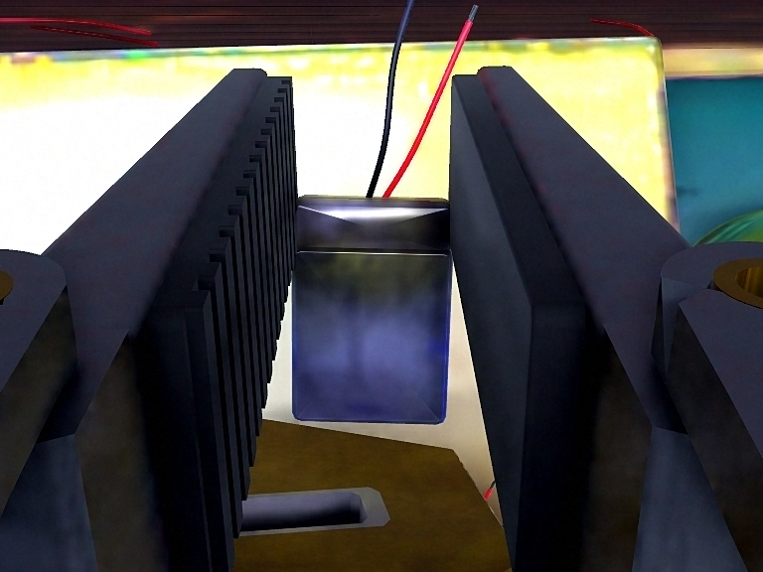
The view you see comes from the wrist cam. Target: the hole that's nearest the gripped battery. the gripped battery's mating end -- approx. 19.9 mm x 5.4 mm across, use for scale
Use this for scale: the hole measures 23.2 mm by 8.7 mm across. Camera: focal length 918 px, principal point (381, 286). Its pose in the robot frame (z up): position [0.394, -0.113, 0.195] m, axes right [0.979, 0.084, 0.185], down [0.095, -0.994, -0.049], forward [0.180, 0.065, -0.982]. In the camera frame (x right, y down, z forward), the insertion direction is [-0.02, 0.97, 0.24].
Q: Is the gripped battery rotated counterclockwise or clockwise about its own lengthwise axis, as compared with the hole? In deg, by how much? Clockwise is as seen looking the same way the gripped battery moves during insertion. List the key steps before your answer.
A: Across its leading end, its midline runs from (293, 415) to (445, 419)
Matched to the hole, that would run from (293, 421) to (442, 413)
So it's rolled about 11° clockwise
Answer: 11° clockwise

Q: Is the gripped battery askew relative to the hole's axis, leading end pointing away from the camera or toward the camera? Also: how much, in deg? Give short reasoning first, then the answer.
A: Leading end at (369, 417)
50 mm back along its center line: (377, 21)
If it were straight, that would be at (377, 21)
The difference has a component of 0.7 px toward the camera
At about 0.58 px/mm, that's 0.7 / 0.58 = 1.2 mm
Its rear end leans asin(1.2 / 50) = 1° that way, so its leading end points away from the camera
Answer: 1° away

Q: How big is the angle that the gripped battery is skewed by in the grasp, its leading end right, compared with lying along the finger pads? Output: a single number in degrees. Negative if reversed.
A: -2

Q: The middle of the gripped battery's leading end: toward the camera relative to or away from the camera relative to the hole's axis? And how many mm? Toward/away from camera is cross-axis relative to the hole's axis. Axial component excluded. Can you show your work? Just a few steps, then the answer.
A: Leading end at (369, 417), hole at (273, 512)
Gap along the axis ≈ 10.9 mm
Pushed straight in, it lands at (367, 492)
Its miss has a component of 18.9 px away from the camera
Scale that way ≈ 3.57 px/mm
Offset = 18.9 / 3.57 = 5.3 mm
Answer: 5.3 mm away

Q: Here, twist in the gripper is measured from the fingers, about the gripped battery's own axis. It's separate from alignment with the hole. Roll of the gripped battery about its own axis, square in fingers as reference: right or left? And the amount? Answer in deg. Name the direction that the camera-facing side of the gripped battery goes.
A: 1° left

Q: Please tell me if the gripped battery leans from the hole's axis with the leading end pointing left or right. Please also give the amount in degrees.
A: 0°

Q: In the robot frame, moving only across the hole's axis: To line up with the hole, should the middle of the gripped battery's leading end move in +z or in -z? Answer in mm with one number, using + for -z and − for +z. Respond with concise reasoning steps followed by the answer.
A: Move right ≈ -12.2 mm, along [0.99, 0.08, 0.12]
Move away from the camera ≈ -5.3 mm, along [0.09, 0.30, -0.95]
z: -12.2 × 0.12 + -5.3 × -0.95 = 3.6 mm
Answer: -3.6

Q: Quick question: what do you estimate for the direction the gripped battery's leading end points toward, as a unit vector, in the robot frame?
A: [0.12, -0.94, -0.31]

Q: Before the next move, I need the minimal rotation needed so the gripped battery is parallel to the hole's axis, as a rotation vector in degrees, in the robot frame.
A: [-1, 0, 0]

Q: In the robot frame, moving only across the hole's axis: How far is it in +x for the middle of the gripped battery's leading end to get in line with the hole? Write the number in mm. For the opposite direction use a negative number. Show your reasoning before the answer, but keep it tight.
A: Move right ≈ -12.2 mm, along [0.99, 0.08, 0.12]
Move away from the camera ≈ -5.3 mm, along [0.09, 0.30, -0.95]
x: -12.2 × 0.99 + -5.3 × 0.09 = -12.6 mm
Answer: -12.6

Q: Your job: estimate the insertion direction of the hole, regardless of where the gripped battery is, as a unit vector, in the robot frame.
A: [0.11, -0.95, -0.29]
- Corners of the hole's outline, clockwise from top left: (181, 502), (358, 491), (369, 522), (179, 536)
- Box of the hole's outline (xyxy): [179, 491, 369, 536]
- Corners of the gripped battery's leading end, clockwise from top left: (295, 407), (444, 410), (446, 427), (291, 423)
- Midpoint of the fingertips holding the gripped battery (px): (372, 161)
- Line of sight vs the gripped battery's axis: 67°
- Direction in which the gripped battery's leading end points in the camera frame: [-0.02, 0.97, 0.26]
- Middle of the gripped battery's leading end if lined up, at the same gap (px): (273, 433)
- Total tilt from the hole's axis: 1°
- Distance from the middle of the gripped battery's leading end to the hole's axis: 13.3 mm
